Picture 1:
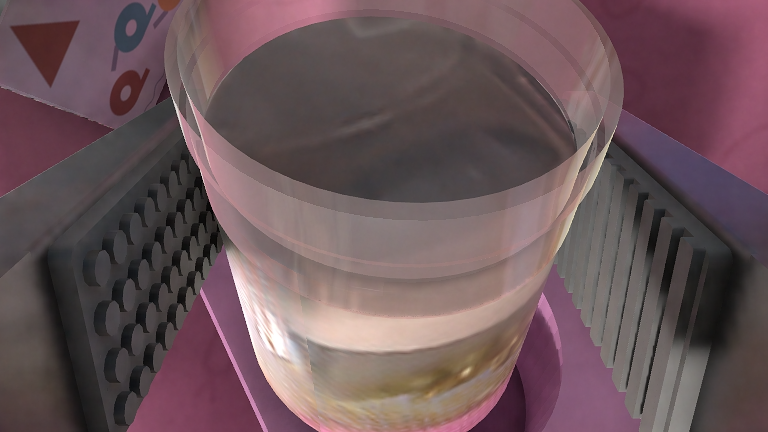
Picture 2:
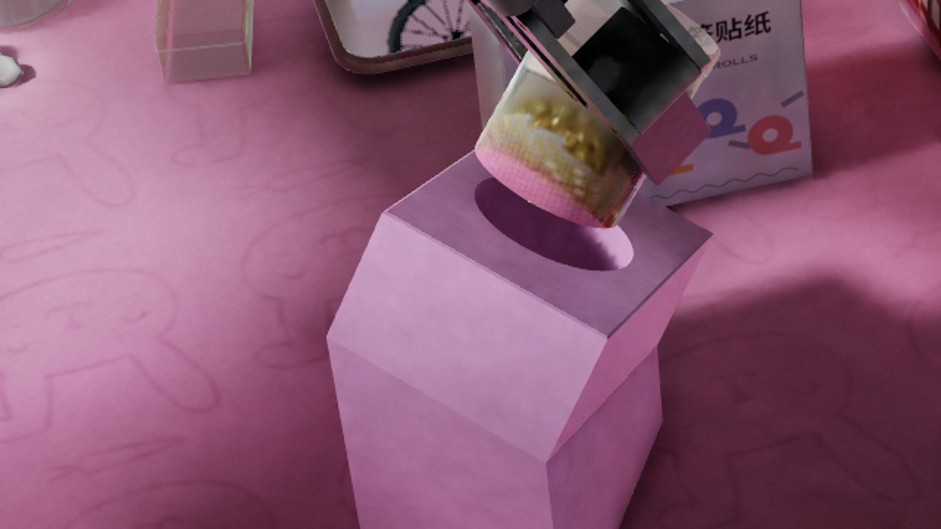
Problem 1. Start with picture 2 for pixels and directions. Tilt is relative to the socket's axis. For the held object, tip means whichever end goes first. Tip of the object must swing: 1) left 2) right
2
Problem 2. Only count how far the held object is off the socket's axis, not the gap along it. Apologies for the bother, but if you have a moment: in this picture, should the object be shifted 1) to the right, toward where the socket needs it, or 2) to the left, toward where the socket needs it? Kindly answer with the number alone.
1
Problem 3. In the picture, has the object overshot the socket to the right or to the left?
It has overshot to the left.
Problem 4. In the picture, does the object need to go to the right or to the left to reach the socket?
It needs to go to the right.
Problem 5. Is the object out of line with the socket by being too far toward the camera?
No
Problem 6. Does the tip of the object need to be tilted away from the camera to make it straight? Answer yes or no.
yes
